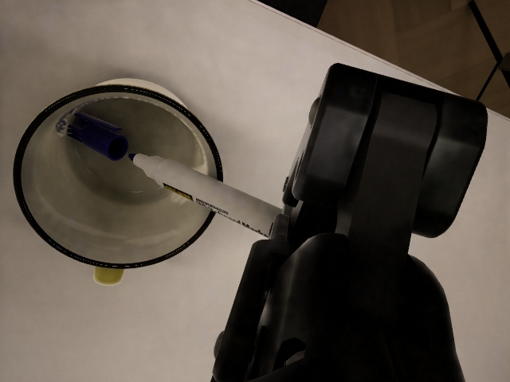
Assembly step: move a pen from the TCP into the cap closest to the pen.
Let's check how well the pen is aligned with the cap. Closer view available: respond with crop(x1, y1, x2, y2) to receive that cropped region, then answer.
crop(80, 80, 180, 180)
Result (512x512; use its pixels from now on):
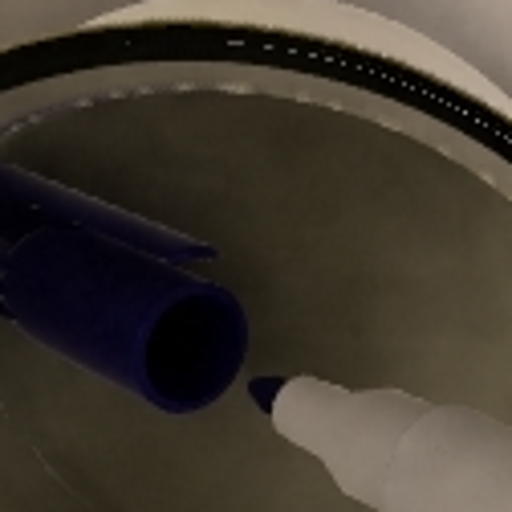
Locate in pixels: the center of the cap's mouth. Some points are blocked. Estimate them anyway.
(193, 349)
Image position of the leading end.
(252, 384)
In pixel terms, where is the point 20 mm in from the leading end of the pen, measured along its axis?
(379, 445)
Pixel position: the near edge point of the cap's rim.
(152, 328)
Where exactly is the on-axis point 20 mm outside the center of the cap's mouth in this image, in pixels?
(312, 406)
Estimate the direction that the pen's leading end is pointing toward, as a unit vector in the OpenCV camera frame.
[-0.83, -0.36, 0.42]
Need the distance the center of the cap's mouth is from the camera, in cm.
22.7 cm
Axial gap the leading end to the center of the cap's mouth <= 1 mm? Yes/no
No
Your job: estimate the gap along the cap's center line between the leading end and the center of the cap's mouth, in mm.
13.1
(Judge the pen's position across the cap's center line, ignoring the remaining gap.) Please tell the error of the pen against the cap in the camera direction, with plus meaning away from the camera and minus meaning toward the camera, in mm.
-2.6 mm
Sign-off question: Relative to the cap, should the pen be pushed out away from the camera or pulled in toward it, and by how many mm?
Out away from the camera, 2.6 mm
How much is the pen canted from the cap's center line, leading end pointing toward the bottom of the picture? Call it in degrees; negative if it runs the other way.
0
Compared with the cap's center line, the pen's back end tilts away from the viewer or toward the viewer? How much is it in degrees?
0°
